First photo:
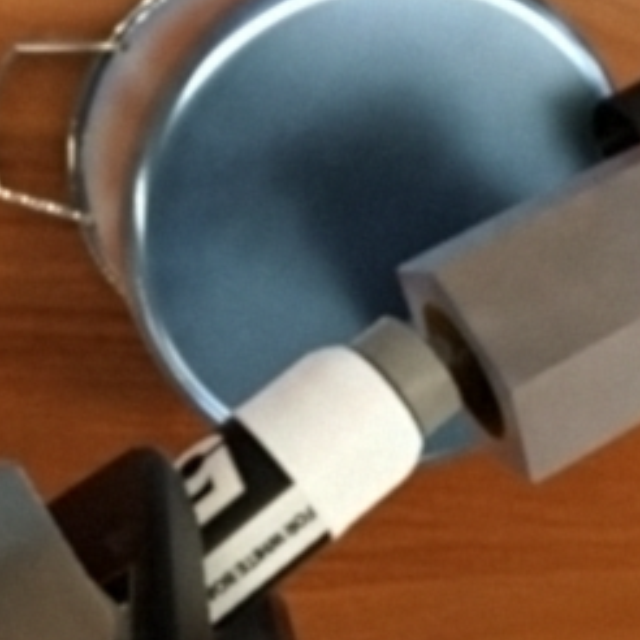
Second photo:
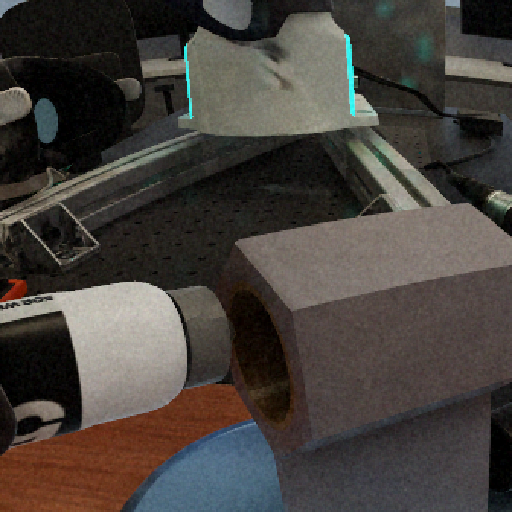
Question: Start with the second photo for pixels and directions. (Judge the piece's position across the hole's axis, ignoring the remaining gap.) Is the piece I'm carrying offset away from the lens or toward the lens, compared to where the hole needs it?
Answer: It's offset away from the lens.
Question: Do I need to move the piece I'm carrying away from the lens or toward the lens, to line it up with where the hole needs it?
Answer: I need to move it toward the lens.
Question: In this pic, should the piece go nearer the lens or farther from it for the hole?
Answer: Nearer
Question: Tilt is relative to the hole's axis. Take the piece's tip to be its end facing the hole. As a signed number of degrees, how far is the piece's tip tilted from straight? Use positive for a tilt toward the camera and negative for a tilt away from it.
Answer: -10°
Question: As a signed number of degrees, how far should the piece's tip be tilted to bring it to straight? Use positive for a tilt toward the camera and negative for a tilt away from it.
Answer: +10°
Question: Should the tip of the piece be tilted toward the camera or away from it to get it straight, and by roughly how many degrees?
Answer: Toward the camera, 10°
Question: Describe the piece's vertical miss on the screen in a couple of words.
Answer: Too far up
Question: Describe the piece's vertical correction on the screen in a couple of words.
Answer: Move it down
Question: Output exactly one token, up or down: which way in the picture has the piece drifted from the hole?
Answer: up
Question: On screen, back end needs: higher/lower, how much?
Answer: Lower, 5°
